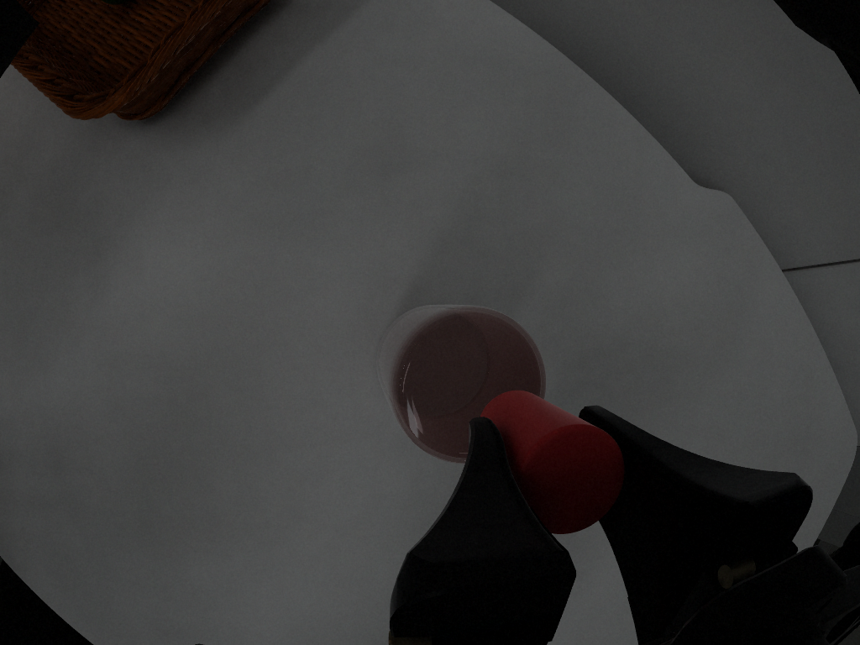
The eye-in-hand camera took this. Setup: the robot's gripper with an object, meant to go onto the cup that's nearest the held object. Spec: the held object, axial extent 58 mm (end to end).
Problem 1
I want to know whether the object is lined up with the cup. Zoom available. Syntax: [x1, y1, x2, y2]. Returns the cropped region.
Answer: [290, 190, 620, 520]
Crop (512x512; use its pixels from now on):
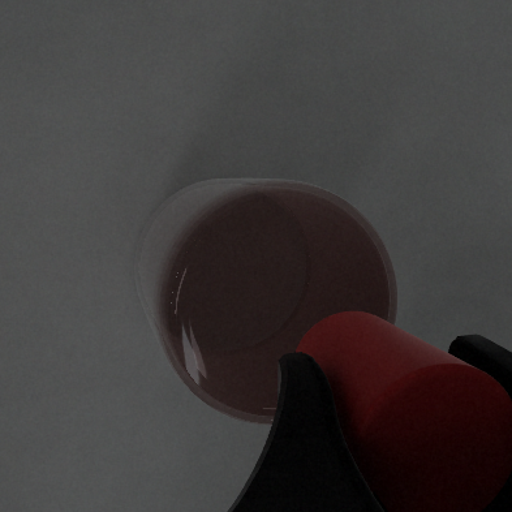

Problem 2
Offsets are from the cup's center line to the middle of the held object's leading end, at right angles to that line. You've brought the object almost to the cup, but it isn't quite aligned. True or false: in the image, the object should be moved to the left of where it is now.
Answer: True

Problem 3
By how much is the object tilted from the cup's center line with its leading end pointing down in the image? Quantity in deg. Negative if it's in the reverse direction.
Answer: 2

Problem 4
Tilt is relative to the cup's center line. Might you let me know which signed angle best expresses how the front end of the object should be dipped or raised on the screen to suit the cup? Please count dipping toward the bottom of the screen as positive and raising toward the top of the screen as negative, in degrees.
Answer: -2°

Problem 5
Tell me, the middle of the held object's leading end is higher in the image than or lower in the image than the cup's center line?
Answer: lower

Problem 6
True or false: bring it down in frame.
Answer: False

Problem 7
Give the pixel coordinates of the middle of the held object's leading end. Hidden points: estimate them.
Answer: [349, 369]

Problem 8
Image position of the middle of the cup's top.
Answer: [288, 311]

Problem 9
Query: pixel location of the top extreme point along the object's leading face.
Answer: [350, 310]

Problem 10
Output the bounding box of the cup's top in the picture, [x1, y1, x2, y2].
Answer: [169, 192, 397, 423]

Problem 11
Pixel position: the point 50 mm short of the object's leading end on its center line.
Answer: [421, 436]

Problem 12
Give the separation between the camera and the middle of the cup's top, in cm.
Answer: 14.7 cm

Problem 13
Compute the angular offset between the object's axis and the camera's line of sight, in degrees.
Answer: 19 deg

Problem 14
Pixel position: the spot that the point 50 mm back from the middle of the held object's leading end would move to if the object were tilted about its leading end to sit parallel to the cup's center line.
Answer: [453, 444]

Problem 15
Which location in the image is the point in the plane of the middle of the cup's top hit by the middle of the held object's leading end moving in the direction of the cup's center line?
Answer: [344, 365]
